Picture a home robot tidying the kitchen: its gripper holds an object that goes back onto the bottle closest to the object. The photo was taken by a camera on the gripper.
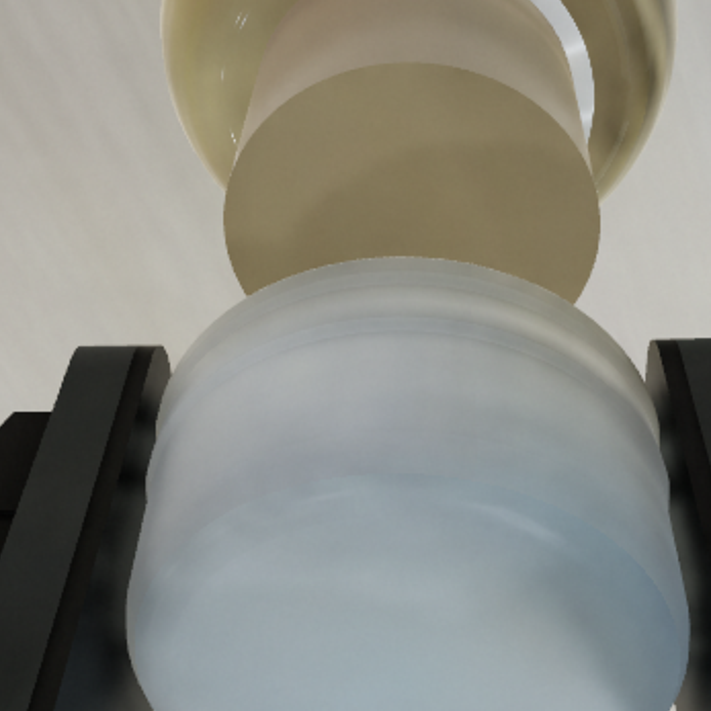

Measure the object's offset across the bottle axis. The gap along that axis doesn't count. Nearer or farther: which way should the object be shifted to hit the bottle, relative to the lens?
Nearer
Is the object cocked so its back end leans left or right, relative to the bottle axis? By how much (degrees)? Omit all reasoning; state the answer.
right, 1°
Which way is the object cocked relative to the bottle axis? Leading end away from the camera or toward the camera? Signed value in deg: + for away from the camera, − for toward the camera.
-3
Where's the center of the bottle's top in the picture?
[409, 232]
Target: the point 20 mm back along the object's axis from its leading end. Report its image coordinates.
[403, 666]
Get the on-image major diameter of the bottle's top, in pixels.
378 px
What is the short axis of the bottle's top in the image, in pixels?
318 px
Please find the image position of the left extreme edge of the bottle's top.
[221, 225]
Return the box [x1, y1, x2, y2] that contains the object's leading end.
[158, 253, 659, 623]
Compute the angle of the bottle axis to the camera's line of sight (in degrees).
33°
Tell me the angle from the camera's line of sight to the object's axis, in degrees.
45°
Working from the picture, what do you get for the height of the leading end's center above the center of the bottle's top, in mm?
21 mm
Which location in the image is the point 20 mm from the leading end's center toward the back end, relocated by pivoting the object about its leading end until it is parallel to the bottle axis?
[399, 656]
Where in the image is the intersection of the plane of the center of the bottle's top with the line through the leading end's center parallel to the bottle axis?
[409, 304]
